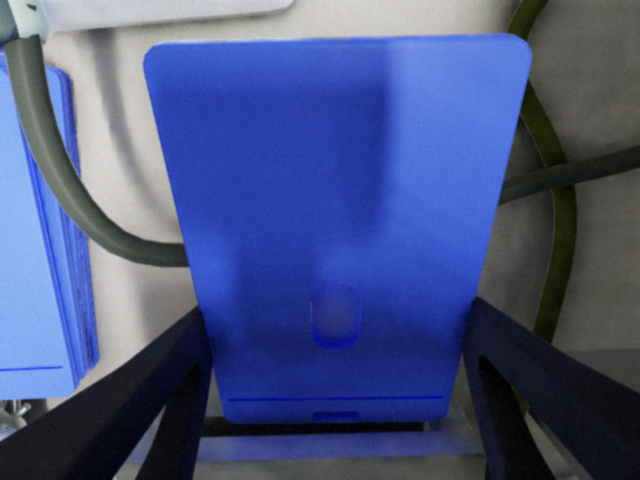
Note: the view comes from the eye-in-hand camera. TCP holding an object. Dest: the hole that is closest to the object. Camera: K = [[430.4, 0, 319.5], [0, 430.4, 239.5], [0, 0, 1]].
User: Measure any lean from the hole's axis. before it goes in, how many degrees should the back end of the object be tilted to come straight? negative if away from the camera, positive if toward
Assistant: -19°
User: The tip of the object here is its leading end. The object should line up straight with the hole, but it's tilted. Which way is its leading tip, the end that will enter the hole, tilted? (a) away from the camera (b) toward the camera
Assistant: a
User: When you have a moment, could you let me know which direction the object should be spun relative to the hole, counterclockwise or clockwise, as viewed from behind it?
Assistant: Counterclockwise
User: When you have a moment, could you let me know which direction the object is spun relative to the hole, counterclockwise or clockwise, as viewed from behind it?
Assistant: Clockwise
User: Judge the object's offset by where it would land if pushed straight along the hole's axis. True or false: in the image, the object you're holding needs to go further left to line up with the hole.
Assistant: True
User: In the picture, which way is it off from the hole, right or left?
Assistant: right
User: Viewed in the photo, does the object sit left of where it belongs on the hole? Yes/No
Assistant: No
